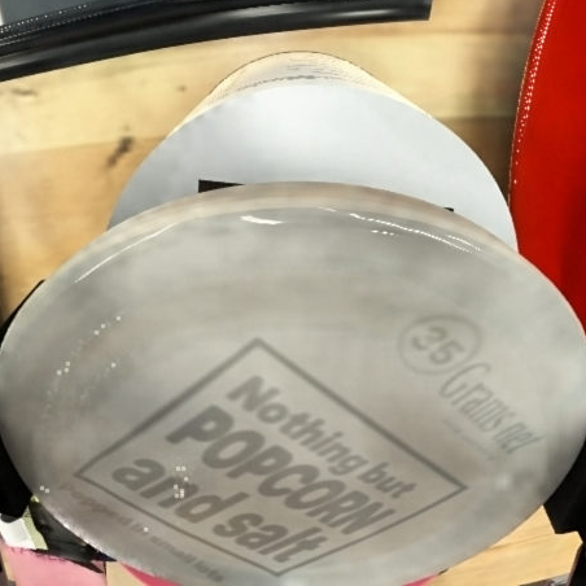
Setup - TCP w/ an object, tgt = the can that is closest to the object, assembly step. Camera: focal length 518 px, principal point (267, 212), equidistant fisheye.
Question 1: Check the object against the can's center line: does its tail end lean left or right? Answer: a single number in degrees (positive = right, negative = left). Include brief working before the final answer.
Leading end at (293, 448)
10 mm back along its center line: (292, 509)
If it were straight, that would be at (292, 505)
The difference has a component of 0.4 px right
At about 8.29 px/mm, that's 0.4 / 8.29 = 0.0 mm
Its tail end leans asin(0.0 / 10) = 0° that way
So: 0

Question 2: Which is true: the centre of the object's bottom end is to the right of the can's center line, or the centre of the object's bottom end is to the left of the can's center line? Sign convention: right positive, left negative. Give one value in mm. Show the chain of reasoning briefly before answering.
Leading end at (293, 448), can at (311, 308)
Gap along the axis ≈ 26.0 mm
Pushed straight on, it lands at (294, 341)
Its miss has a component of 17.9 px left
Scale that way ≈ 5.8 px/mm
Offset = 17.9 / 5.8 = 3.1 mm
So: -3.1

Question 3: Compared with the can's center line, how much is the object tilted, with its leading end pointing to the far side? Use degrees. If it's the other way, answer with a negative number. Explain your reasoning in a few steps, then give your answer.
If it were straight, the object would be seen about 46° from end-on
It's seen about 52° from end-on
Its tail end leans 52 - 46 = 6° to the far side, so its leading end points to the near side
So: -6

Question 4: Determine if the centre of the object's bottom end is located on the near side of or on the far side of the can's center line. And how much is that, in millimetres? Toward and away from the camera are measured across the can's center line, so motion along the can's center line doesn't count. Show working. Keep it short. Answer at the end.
Leading end at (293, 448), can at (311, 308)
Gap along the axis ≈ 26.0 mm
Pushed straight on, it lands at (294, 341)
Its miss has a component of 32.0 px to the far side
Scale that way ≈ 4.83 px/mm
Offset = 32.0 / 4.83 = 6.6 mm
So: 6.6 mm to the far side
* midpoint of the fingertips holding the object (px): (294, 308)
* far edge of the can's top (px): (312, 459)
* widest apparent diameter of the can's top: 421 px
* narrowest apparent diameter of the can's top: 371 px
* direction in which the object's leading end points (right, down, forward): [0.04, -0.43, 0.90]
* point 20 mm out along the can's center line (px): (315, 383)
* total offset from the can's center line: 7.3 mm
